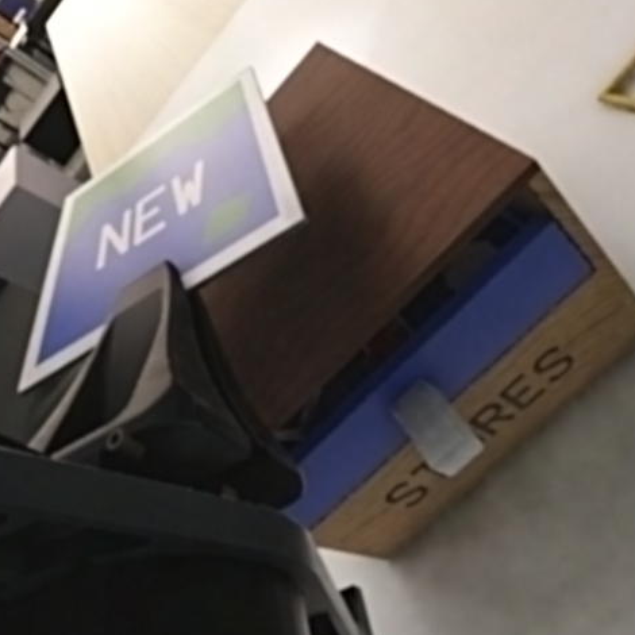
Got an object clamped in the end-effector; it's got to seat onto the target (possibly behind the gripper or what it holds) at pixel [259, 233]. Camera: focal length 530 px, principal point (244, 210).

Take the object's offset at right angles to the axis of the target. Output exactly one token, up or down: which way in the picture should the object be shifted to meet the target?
up
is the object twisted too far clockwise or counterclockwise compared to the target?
clockwise
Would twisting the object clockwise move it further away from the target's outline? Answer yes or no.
Yes
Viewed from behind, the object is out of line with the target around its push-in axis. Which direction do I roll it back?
Counterclockwise
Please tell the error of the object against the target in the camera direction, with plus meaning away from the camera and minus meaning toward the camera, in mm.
+7.0 mm
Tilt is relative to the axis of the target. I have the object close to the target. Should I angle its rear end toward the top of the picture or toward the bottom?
Bottom
